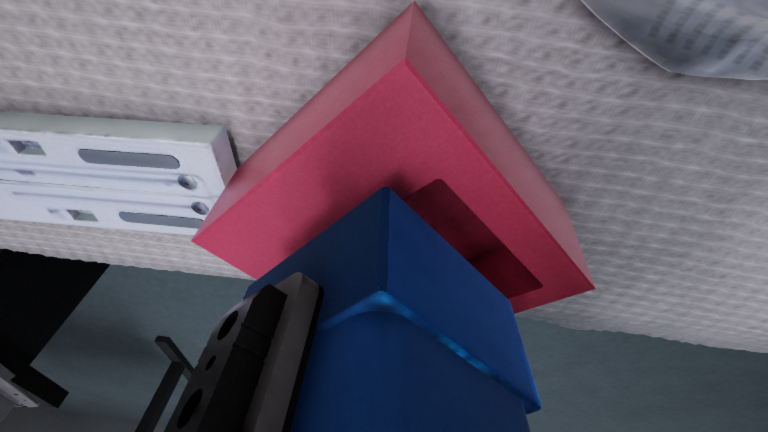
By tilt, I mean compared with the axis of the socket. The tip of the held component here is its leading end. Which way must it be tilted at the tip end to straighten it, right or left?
right
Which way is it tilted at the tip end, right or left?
left
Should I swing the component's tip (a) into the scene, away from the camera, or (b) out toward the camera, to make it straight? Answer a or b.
b
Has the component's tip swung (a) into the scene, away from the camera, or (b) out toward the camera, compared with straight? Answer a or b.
a
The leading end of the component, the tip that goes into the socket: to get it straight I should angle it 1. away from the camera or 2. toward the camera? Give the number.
2
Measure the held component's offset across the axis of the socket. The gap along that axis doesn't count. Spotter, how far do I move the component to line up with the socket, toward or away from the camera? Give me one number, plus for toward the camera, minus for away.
-9.2 mm
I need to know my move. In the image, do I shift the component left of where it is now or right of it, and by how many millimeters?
Right of it, 14.5 mm
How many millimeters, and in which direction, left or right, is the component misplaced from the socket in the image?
14.5 mm, left
